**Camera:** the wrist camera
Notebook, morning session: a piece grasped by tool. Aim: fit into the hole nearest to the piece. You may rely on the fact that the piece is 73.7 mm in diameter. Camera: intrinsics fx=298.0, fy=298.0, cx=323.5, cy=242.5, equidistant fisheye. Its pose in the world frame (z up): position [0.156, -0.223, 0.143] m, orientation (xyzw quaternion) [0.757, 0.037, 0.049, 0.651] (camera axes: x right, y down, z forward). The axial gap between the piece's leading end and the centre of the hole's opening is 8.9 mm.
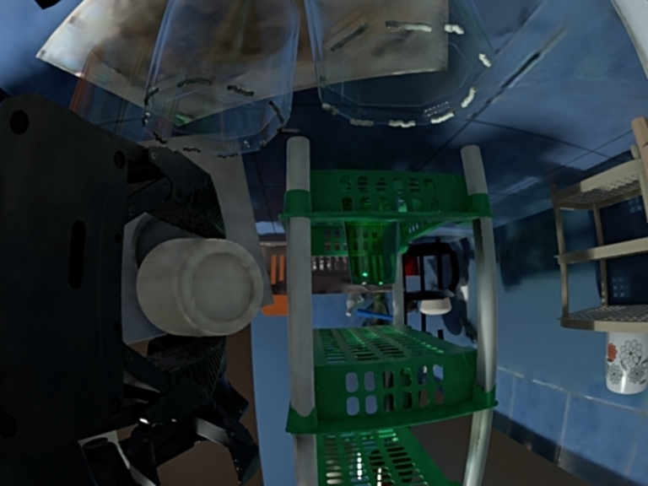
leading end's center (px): [183, 287]
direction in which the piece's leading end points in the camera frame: [-0.67, 0.13, 0.73]
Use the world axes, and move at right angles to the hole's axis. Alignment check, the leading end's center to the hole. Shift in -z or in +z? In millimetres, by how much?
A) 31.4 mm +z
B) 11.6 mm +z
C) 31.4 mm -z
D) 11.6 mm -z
C
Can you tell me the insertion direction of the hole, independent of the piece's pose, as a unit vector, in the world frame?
[-0.39, -0.92, 0.00]
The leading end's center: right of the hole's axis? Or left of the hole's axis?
right
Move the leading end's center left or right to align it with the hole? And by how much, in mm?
5.6 mm left
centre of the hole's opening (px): [177, 247]
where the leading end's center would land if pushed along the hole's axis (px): [182, 287]
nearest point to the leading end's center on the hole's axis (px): [177, 246]
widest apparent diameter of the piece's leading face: 96 px
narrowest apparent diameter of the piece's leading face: 89 px
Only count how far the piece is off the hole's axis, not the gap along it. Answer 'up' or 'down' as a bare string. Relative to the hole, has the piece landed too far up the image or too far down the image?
down
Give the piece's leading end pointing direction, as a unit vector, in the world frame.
[-0.58, -0.81, 0.00]
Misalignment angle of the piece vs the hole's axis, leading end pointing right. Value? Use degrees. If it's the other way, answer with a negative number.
-13
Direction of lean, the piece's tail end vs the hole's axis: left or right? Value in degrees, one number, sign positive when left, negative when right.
-13
